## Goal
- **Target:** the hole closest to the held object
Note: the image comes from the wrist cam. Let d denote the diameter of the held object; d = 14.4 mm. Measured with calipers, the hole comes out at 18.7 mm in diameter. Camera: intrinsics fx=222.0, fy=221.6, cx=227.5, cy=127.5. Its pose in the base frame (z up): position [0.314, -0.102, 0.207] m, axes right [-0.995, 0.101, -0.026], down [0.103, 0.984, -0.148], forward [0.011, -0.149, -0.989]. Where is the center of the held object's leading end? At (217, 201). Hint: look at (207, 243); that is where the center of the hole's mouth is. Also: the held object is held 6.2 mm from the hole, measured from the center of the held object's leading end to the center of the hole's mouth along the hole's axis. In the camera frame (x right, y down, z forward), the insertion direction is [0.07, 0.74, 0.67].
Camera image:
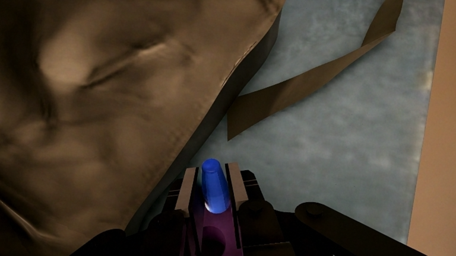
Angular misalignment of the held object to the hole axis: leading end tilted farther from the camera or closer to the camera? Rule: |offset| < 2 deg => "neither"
neither

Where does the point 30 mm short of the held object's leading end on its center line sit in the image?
(211, 169)

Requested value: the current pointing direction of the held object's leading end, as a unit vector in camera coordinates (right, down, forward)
[0.07, 0.75, 0.66]

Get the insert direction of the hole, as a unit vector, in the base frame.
[0.02, 0.63, -0.77]

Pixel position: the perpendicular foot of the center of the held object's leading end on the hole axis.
(206, 239)

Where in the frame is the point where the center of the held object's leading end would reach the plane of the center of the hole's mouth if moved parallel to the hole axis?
(218, 207)

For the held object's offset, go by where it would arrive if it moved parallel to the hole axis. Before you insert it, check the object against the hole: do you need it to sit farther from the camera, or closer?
Closer

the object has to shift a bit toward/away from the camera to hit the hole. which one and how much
toward, 18.1 mm

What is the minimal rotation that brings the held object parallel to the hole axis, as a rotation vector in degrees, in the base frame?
[0, 0, 0]

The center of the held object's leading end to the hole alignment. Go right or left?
Left

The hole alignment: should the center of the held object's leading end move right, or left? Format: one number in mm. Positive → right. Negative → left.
-10.6

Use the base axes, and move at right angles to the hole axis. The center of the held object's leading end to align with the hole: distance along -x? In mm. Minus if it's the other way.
-6.3
